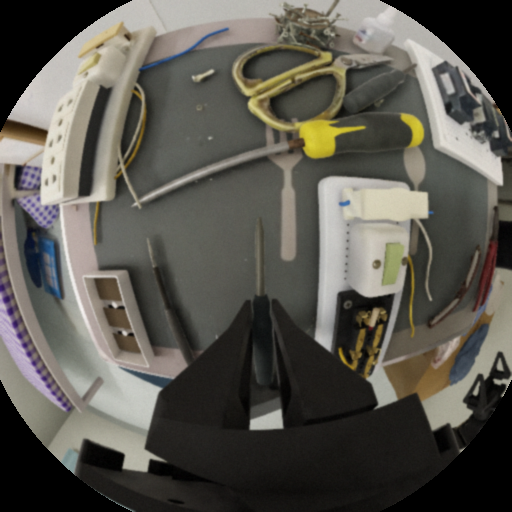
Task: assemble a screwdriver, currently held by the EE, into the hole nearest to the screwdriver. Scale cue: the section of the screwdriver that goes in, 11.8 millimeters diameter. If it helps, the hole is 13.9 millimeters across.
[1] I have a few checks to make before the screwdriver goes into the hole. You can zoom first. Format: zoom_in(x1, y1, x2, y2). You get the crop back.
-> zoom_in(220, 310, 320, 410)
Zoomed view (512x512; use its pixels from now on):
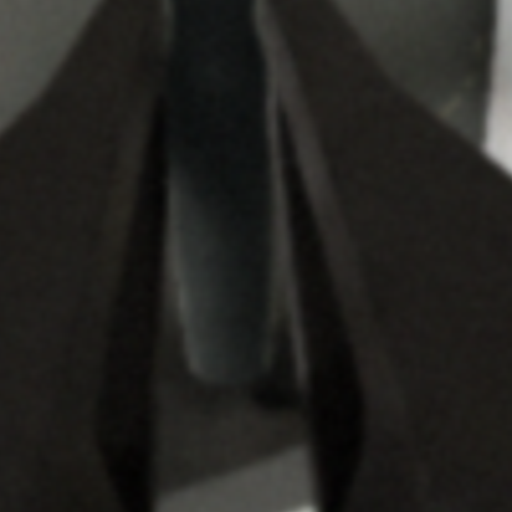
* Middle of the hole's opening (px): (283, 371)
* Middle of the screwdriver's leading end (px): (230, 369)
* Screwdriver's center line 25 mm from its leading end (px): (225, 223)
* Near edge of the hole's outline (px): (284, 410)
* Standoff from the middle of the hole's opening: 0.8 mm
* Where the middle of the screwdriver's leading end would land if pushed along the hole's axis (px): (230, 373)
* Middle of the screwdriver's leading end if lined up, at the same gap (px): (283, 367)
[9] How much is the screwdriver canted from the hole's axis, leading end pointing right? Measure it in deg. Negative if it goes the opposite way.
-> 0
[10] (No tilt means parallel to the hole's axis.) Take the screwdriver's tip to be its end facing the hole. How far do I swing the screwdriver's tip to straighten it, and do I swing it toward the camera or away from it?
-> 9°, away from the camera
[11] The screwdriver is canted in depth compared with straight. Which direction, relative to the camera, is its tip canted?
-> Toward the camera
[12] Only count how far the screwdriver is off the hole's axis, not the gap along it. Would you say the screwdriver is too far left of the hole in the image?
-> Yes
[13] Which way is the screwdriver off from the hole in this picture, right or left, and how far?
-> Left, 7.0 mm
